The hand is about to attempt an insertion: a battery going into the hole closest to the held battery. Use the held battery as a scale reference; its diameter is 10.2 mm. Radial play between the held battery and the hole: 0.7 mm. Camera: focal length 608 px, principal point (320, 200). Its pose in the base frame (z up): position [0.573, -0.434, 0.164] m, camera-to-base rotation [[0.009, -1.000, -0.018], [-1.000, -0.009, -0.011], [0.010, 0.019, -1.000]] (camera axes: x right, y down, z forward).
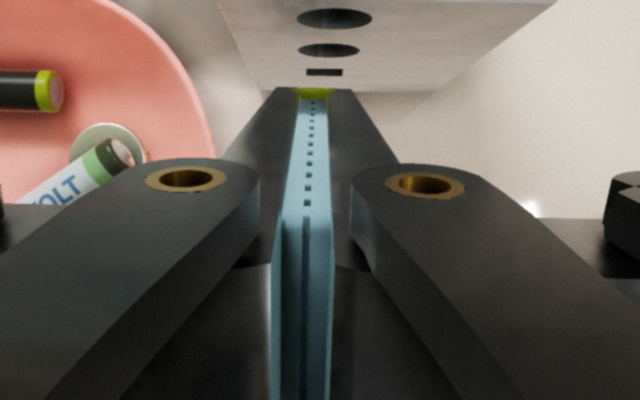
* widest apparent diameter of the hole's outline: 62 px
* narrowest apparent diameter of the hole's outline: 14 px
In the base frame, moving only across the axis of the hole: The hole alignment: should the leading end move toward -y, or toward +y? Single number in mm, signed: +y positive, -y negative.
-2.9
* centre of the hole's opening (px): (328, 50)
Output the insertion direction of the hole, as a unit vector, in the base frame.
[1.00, 0.00, 0.00]
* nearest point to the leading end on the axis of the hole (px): (328, 94)
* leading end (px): (312, 91)
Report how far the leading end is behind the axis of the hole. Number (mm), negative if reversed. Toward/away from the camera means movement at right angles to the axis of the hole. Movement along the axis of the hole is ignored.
-3.6
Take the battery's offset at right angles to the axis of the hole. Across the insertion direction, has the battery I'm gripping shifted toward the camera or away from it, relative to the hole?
It has shifted toward the camera.
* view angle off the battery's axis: 80 degrees
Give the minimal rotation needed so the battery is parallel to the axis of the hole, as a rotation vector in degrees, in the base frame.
[0, -1, 0]
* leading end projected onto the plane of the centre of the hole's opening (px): (313, 46)
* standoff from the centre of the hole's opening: 8.3 mm
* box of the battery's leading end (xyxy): [284, 86, 340, 96]
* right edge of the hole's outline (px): (359, 51)
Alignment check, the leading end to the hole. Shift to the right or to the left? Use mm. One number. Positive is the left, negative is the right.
-2.9
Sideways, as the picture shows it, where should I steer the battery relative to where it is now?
Further right
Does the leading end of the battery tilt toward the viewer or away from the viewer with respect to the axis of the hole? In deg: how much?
away, 1 degree
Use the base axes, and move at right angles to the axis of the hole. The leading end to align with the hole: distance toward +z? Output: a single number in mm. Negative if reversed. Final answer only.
-3.5
